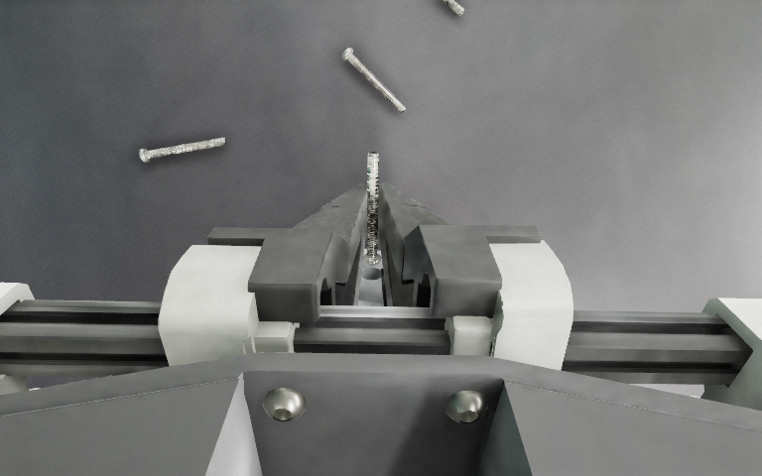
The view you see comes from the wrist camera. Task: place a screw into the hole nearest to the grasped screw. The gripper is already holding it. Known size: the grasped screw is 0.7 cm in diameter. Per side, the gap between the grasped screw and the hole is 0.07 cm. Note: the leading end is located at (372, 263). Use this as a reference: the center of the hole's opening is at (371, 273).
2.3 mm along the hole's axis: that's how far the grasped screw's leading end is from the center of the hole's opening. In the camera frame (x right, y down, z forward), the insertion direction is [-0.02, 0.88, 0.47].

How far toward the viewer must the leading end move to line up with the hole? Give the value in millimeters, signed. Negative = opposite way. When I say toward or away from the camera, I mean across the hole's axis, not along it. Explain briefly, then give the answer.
Leading end at (372, 263), hole at (371, 273)
Gap along the axis ≈ 2.3 mm
Pushed straight in, it lands at (372, 268)
Its miss has a component of 5.7 px away from the viewer
Scale that way ≈ 1.44 px/mm
Offset = 5.7 / 1.44 = 4.0 mm
=> +4.0
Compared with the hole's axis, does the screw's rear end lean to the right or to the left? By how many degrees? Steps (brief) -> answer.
Leading end at (372, 263)
30 mm back along its center line: (373, 188)
If it were straight, that would be at (372, 188)
The difference has a component of 0.3 px to the right
At about 2.9 px/mm, that's 0.3 / 2.9 = 0.1 mm
Its rear end leans asin(0.1 / 30) = 0° that way
=> 0°
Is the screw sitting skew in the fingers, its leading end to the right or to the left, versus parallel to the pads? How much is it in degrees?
1° right
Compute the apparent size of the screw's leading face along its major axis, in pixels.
18
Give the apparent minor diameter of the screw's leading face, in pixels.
9
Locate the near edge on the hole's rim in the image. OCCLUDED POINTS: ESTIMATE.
(371, 280)
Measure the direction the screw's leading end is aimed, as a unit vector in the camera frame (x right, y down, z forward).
[-0.02, 0.89, 0.46]
